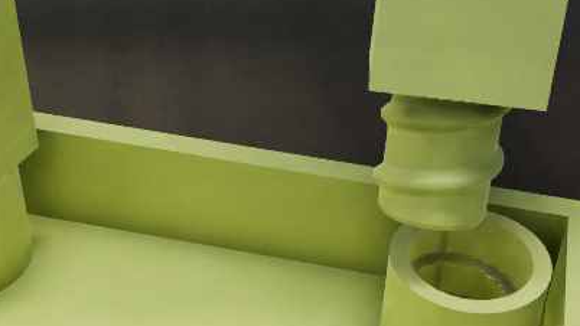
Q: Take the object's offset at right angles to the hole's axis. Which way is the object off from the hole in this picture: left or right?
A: left
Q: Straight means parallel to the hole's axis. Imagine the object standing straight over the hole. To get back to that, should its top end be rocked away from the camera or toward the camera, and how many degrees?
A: Toward the camera, 17 degrees.
